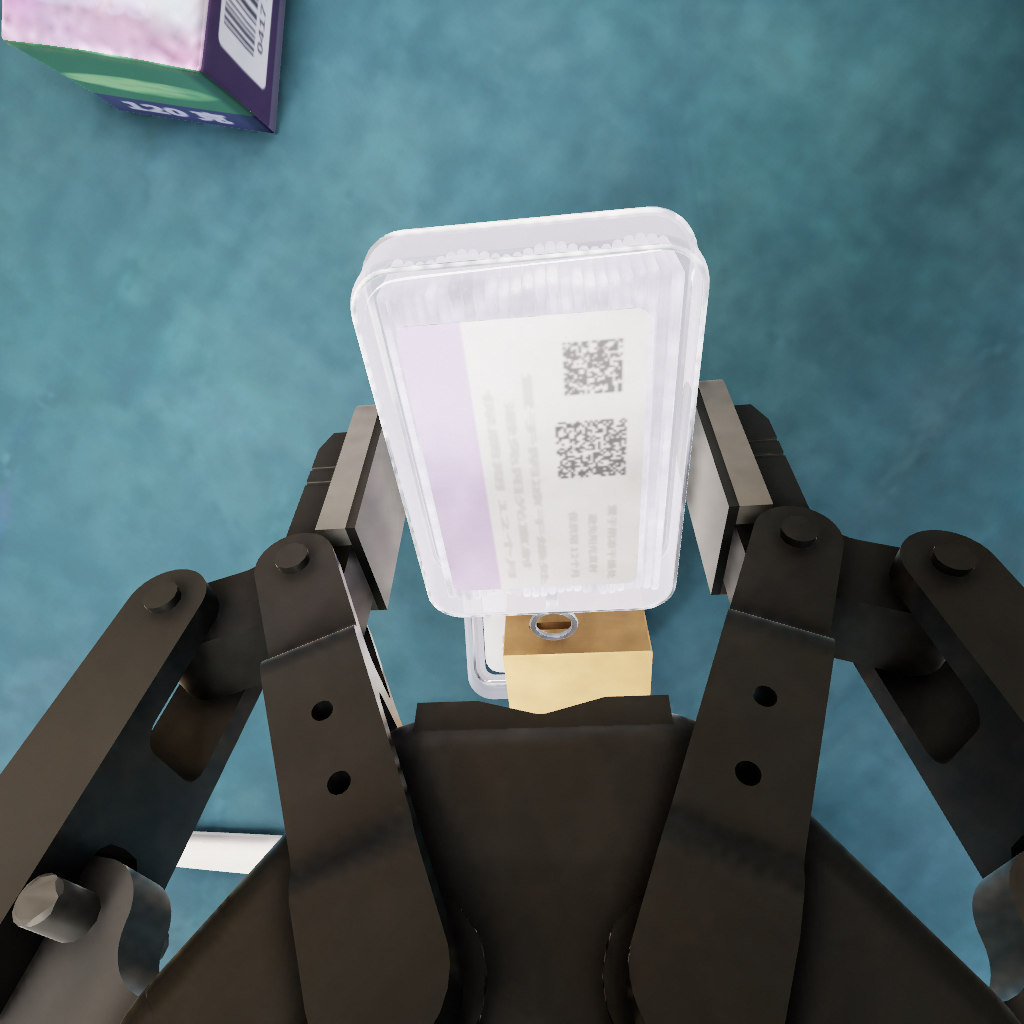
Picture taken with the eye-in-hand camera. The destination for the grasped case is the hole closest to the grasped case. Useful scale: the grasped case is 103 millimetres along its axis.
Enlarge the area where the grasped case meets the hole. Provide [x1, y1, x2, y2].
[460, 490, 650, 680]
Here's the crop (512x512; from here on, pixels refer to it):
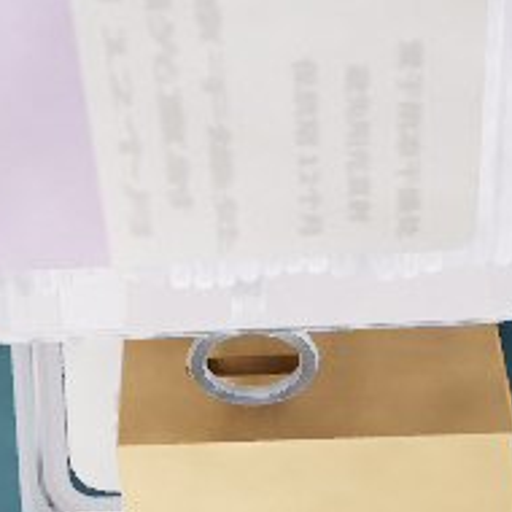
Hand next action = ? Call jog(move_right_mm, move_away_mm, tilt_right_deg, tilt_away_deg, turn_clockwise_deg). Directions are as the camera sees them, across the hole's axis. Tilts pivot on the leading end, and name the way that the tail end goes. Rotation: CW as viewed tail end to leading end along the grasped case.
jog(-0.2, 6.2, 1, 6, 0)
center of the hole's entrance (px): (251, 365)
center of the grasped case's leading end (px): (256, 401)
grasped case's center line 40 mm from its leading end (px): (231, 102)
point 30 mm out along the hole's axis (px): (235, 130)
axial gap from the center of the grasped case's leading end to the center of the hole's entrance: 1.2 mm
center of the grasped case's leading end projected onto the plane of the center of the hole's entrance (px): (256, 409)
